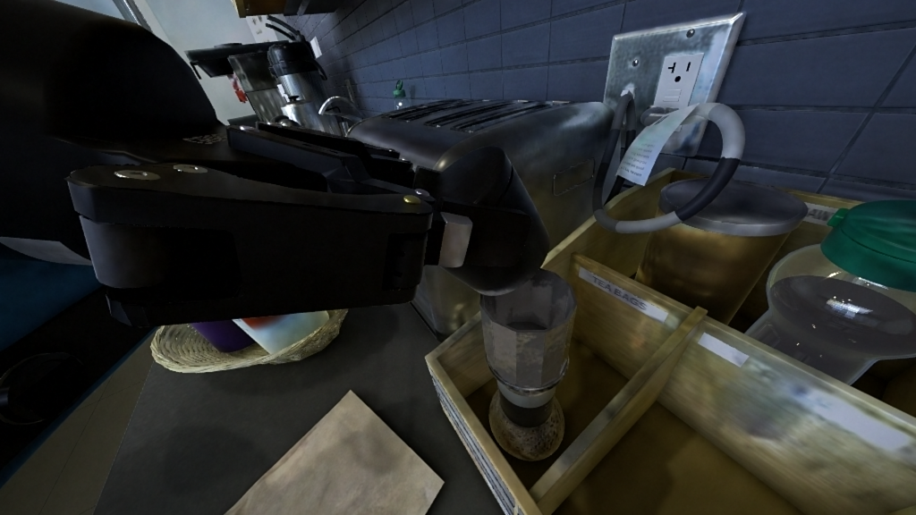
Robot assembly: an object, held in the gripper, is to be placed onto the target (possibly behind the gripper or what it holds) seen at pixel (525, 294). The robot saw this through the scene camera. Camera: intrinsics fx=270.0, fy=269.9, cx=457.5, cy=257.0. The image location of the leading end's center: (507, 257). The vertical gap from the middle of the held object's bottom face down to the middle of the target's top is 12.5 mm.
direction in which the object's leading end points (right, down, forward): [0.62, 0.59, 0.52]
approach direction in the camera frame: [0.14, 0.80, 0.58]
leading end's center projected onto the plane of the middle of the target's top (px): (507, 274)
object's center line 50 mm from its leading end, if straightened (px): (503, 167)
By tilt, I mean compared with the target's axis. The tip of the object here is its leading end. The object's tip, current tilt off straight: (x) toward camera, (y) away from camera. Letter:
y
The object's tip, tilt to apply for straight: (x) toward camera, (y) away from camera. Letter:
x
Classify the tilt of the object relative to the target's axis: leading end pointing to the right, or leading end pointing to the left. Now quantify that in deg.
right, 29.0 deg
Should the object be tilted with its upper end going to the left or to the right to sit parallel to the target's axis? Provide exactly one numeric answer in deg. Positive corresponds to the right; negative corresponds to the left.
29.0
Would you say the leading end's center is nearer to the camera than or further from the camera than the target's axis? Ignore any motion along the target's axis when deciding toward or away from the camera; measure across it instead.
further
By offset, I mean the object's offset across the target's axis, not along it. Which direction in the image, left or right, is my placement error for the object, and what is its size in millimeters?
Left, 9.6 mm
